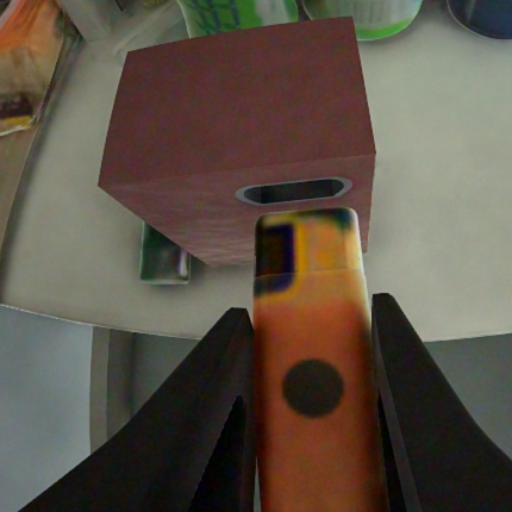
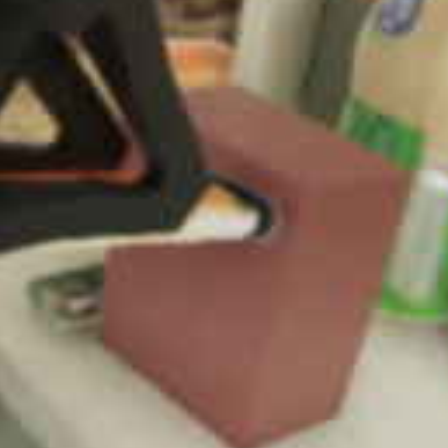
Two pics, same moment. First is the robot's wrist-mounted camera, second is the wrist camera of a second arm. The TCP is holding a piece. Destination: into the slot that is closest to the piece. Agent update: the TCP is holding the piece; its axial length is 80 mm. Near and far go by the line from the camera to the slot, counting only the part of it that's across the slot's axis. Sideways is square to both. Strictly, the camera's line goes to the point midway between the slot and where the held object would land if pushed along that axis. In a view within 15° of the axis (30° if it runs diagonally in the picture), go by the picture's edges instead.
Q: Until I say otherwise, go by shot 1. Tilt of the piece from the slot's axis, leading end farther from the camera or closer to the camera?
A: farther
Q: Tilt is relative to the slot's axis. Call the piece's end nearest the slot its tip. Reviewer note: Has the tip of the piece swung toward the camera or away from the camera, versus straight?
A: The tip has swung 9° away from the camera.
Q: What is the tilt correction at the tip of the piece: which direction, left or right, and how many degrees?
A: Left, 2°
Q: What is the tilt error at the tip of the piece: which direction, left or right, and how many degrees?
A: Right, 2°
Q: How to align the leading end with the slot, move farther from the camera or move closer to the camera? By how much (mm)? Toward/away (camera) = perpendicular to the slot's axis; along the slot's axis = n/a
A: 2.4 mm farther
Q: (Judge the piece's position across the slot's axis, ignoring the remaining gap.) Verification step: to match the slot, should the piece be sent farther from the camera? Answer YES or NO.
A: YES
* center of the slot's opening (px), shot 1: [293, 192]
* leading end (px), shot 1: [305, 218]
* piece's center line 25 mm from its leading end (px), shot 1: [311, 331]
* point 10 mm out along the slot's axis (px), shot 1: [296, 233]
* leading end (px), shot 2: [223, 206]
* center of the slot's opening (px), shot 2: [236, 205]
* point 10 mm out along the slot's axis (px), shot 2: [206, 211]
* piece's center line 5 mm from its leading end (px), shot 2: [208, 206]
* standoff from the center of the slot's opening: 7.4 mm
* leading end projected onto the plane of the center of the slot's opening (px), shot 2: [246, 202]
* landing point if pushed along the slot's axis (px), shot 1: [303, 187]
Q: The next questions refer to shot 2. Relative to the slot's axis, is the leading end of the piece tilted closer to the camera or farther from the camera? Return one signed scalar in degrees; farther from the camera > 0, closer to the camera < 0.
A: 4
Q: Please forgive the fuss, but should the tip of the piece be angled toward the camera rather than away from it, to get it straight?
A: Yes
